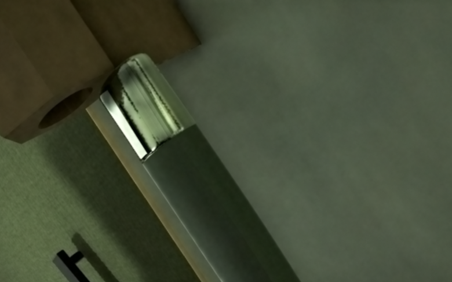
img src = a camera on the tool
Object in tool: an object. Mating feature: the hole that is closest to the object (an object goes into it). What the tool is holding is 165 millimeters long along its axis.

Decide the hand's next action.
Swing the object's rear end 5° further from the camera, pivoting on its leading end. Move the object 13.0 mm to the left and 4.5 mm further from the camera. Then guide it straight in.
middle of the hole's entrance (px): (65, 108)
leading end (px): (120, 73)
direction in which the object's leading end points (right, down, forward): [-0.56, -0.83, -0.01]

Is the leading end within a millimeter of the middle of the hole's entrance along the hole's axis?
yes
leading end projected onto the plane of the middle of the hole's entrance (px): (117, 69)
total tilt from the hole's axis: 5°
